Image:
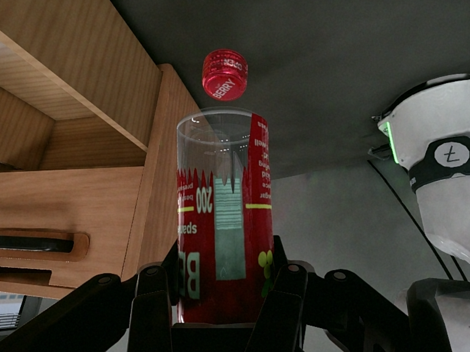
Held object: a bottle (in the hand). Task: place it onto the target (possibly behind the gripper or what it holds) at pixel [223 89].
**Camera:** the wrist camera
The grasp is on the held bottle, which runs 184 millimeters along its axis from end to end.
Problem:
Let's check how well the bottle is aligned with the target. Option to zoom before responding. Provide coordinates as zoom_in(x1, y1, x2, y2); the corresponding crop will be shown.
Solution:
zoom_in(90, 60, 370, 340)
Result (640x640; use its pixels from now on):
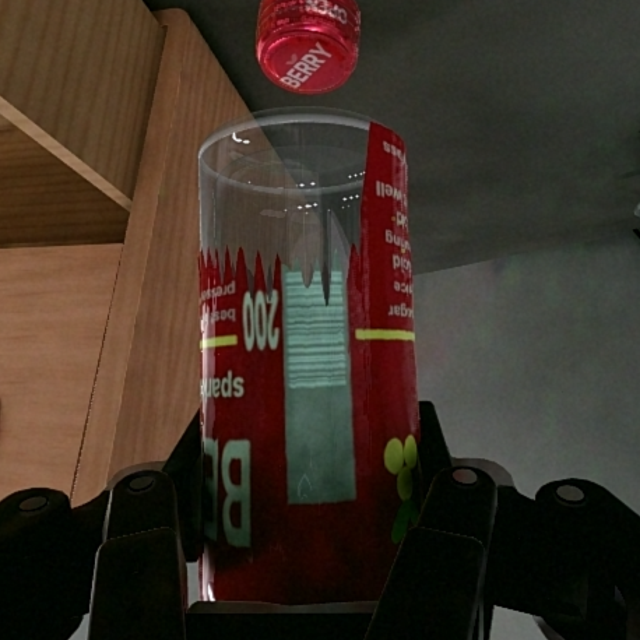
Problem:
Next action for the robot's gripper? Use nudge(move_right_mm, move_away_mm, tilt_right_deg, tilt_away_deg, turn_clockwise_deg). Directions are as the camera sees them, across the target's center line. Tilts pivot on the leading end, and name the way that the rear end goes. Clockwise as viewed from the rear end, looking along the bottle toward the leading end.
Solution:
nudge(-0.9, -4.9, -6, -9, 0)
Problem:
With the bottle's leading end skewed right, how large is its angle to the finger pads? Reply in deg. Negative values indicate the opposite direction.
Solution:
-0.7
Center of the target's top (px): (305, 67)
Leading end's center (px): (301, 145)
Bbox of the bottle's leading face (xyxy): [205, 101, 396, 177]
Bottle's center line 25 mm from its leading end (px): (304, 237)
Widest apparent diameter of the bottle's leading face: 191 px
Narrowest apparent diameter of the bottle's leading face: 75 px
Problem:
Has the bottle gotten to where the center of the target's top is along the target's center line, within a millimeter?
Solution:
No
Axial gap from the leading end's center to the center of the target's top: 21.0 mm
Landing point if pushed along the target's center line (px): (307, 79)
